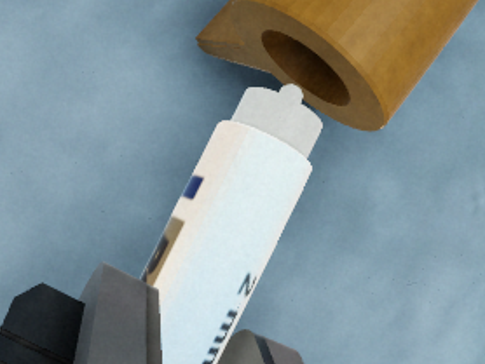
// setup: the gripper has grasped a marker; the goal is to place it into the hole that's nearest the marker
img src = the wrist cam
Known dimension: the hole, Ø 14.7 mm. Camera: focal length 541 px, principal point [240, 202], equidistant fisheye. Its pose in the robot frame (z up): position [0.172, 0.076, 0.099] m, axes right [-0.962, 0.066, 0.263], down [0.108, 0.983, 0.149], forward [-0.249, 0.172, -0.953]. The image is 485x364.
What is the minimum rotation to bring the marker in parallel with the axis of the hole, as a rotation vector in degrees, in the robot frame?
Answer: [-5, 5, -11]
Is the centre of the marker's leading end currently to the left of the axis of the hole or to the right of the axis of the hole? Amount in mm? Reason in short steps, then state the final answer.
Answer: Leading end at [295, 86], hole at [304, 69]
Gap along the axis ≈ 2.6 mm
Pushed straight in, it lands at [307, 71]
Its miss has a component of 3.8 px to the right
Scale that way ≈ 7.63 px/mm
Offset = 3.8 / 7.63 = 0.5 mm
Final answer: right, 0.5 mm
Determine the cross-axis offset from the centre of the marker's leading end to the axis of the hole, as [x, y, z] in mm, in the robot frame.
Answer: [0.3, -0.3, -0.1]
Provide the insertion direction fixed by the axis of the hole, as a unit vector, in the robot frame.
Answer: [-0.70, -0.71, 0.00]
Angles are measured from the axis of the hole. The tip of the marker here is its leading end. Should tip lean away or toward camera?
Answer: toward
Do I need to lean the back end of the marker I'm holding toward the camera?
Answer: No.
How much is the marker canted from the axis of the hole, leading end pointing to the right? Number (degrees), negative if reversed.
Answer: -12
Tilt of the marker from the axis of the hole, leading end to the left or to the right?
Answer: left
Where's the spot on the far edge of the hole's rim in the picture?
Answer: [294, 81]
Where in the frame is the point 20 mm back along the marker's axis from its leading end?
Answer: [226, 223]
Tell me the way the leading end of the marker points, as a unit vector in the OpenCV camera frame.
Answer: [0.44, -0.89, 0.10]
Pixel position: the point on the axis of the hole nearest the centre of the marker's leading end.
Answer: [292, 83]
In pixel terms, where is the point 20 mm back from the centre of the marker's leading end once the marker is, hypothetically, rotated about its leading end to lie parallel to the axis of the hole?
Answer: [197, 205]
